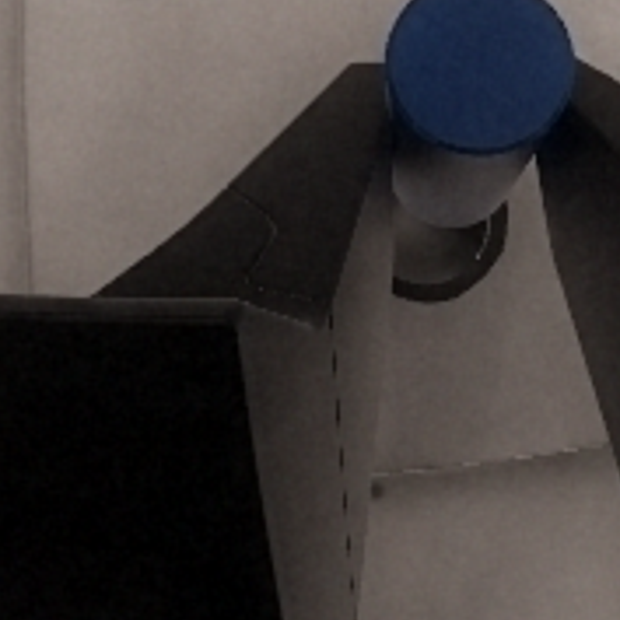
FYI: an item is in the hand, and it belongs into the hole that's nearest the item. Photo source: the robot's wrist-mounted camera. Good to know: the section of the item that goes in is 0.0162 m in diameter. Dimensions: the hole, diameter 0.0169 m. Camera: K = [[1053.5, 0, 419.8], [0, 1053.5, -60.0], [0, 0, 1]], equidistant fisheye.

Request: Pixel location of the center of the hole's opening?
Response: (426, 220)
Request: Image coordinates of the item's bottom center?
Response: (451, 166)
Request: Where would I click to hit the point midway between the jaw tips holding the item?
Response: (448, 106)
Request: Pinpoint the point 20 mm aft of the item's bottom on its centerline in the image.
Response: (460, 134)
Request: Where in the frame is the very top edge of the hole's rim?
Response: (426, 156)
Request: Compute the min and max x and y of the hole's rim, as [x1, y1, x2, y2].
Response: [361, 157, 490, 283]
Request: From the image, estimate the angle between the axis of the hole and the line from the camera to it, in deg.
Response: 5°
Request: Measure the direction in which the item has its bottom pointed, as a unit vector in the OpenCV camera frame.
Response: [-0.02, 0.38, 0.92]
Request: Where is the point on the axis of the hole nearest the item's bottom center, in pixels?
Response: (426, 217)
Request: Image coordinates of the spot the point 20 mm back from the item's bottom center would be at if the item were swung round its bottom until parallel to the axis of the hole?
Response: (457, 142)
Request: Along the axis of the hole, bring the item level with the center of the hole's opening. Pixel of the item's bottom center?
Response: (450, 171)
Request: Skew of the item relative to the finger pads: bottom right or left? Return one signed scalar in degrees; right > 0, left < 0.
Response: 1
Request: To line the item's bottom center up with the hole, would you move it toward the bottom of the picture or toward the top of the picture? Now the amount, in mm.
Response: Down, 6.6 mm
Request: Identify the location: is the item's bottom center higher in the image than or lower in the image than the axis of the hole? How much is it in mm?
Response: Higher, 6.6 mm
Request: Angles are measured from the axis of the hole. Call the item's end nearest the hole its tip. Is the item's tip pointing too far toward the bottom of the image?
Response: Yes
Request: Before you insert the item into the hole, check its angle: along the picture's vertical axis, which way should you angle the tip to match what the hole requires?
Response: Up
